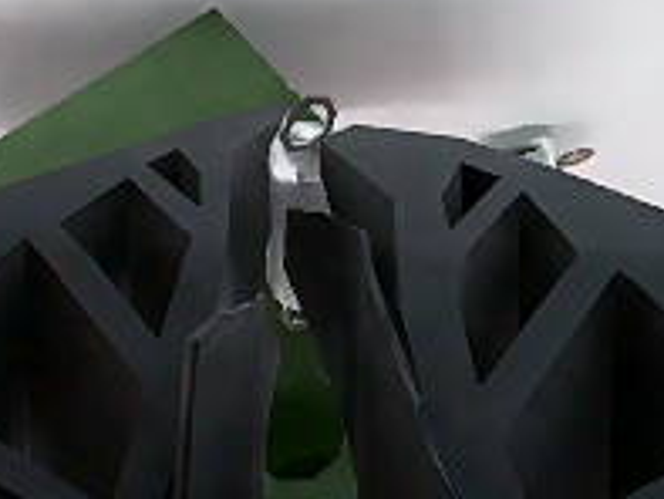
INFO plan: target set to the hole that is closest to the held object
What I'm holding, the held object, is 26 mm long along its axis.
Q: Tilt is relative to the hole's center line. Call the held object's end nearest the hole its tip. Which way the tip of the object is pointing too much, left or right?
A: It points too much to the left.
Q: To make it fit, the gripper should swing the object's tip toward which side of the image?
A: Right
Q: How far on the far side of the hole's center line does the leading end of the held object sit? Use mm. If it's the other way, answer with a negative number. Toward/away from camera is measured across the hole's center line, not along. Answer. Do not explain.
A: 7
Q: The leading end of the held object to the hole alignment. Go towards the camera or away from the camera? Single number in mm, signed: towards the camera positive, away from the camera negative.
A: 7
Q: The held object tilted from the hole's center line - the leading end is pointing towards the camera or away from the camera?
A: towards
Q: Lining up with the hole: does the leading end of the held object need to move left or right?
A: left
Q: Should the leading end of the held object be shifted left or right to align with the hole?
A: left
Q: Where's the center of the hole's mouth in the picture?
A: (293, 423)
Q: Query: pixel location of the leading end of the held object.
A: (308, 327)
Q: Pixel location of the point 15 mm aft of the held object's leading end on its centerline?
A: (308, 200)
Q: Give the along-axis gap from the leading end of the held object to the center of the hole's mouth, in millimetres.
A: 2
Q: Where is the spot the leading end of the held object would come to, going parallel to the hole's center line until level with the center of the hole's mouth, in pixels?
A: (310, 340)
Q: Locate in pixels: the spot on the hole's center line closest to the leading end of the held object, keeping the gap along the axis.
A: (291, 410)
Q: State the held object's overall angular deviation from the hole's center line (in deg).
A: 14
